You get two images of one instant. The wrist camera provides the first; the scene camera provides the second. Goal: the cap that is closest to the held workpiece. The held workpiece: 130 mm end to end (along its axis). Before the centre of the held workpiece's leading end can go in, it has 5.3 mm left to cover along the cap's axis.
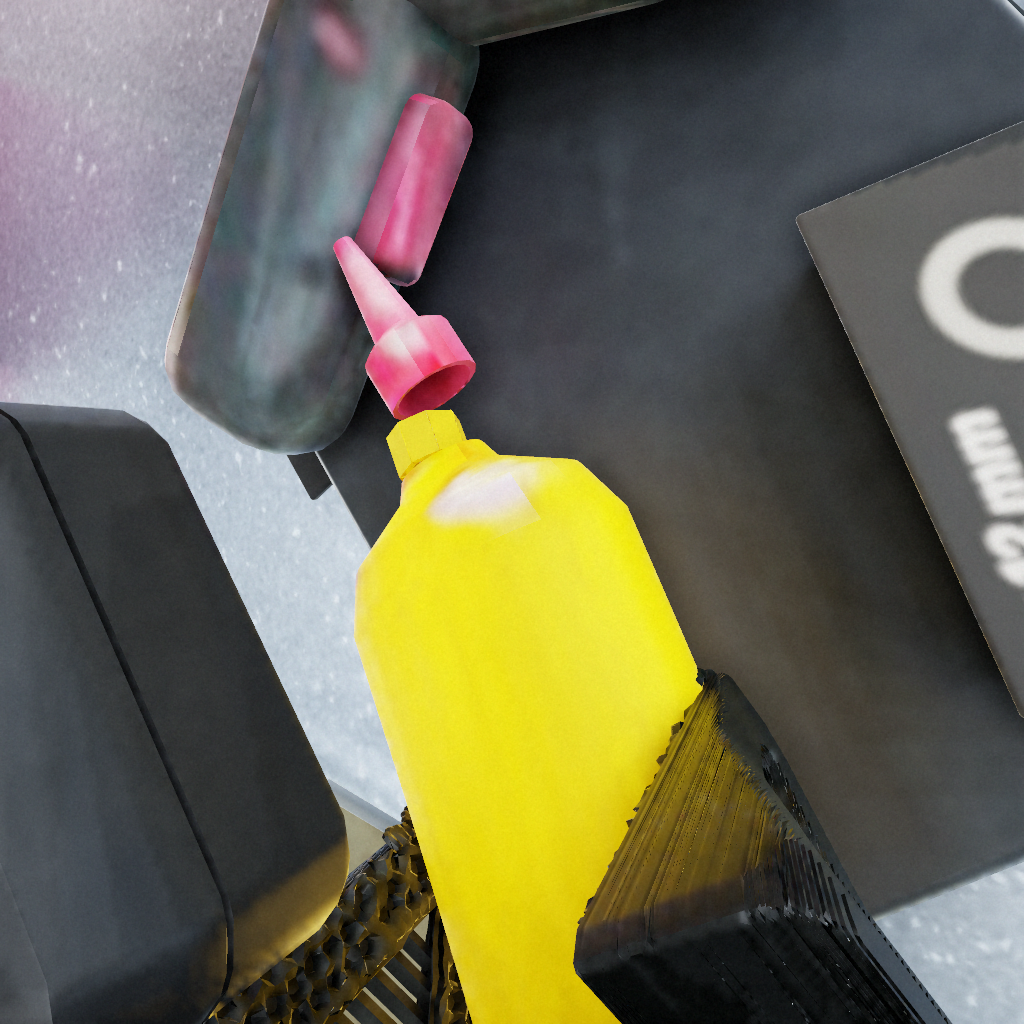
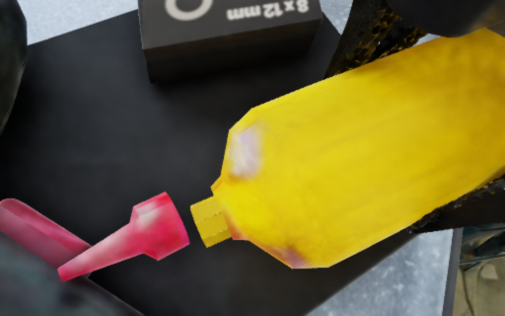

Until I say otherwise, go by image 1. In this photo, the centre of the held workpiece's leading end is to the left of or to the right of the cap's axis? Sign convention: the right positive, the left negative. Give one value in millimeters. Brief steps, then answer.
Leading end at x=423, y=429, cap at x=434, y=390
Gap along the axis ≈ 5.3 mm
Pushed straight in, it lands at x=410, y=407
Its miss has a component of 29.8 px to the left
Scale that way ≈ 4.96 px/mm
Offset = 29.8 / 4.96 = 6.0 mm
=> -6.0

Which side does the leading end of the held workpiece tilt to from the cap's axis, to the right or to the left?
right

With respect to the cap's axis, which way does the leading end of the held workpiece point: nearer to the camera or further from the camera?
further

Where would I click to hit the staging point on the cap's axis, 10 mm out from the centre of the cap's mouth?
x=459, y=431

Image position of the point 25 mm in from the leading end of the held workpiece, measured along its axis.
x=462, y=540

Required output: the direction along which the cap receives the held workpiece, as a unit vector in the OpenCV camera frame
[-0.52, -0.84, 0.16]

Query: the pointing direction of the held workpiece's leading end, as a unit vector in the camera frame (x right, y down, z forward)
[-0.34, -0.88, 0.33]

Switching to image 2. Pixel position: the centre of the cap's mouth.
x=176, y=218

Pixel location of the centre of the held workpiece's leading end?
x=198, y=226

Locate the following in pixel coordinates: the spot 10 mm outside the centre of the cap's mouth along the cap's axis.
x=202, y=206

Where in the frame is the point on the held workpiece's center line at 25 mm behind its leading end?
x=265, y=197

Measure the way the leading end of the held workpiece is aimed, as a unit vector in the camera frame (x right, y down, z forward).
[-0.91, 0.38, -0.13]

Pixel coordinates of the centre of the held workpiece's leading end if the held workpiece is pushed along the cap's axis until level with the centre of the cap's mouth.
x=184, y=233

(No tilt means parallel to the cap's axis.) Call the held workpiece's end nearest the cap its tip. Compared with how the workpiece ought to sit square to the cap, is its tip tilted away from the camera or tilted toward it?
Away from the camera

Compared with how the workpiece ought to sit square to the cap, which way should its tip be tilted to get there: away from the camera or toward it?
Toward it
